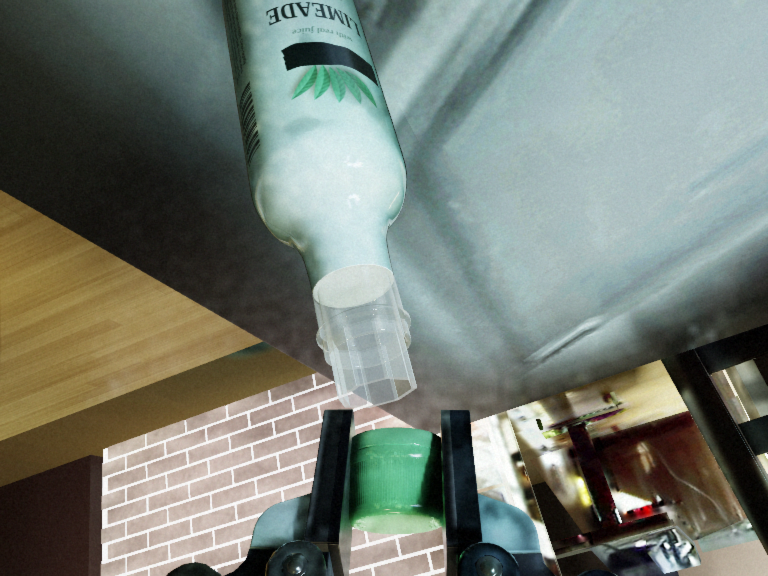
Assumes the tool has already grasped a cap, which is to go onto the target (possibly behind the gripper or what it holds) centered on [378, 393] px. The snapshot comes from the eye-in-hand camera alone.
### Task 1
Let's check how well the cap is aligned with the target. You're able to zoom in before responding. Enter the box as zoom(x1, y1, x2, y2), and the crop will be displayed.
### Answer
zoom(240, 310, 500, 570)
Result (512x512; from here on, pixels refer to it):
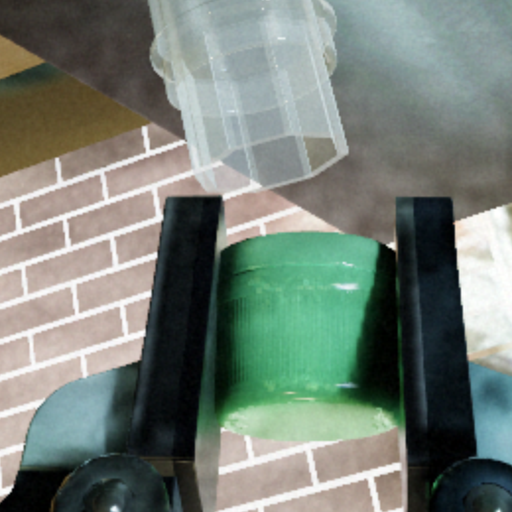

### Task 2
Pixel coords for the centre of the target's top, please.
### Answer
(272, 163)

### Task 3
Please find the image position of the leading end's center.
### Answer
(307, 264)

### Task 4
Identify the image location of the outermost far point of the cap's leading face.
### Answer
(312, 294)

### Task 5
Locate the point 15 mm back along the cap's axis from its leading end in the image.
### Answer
(308, 382)

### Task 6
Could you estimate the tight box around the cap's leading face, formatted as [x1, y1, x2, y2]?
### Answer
[211, 229, 403, 294]

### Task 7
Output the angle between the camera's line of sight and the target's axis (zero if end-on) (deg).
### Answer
71.0 degrees

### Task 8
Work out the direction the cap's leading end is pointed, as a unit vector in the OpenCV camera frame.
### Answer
[0.00, -0.83, 0.55]

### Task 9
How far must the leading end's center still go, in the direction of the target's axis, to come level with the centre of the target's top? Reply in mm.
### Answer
11 mm

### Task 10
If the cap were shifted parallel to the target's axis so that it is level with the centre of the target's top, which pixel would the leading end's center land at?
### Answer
(288, 182)

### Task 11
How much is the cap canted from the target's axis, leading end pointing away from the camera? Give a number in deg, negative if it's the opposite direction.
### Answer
5.3

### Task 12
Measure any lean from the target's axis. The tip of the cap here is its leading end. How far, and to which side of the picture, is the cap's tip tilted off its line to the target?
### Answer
12.6° to the right

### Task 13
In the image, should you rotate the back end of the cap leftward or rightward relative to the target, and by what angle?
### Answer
Rightward, 12.6°

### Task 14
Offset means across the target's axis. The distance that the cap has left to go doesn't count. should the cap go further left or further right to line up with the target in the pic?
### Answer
further left

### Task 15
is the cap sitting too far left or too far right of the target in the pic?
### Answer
too far right

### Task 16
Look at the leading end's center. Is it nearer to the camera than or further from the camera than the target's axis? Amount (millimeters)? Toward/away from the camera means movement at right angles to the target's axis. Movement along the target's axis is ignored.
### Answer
further, 9 mm

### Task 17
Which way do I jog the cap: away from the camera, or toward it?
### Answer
toward
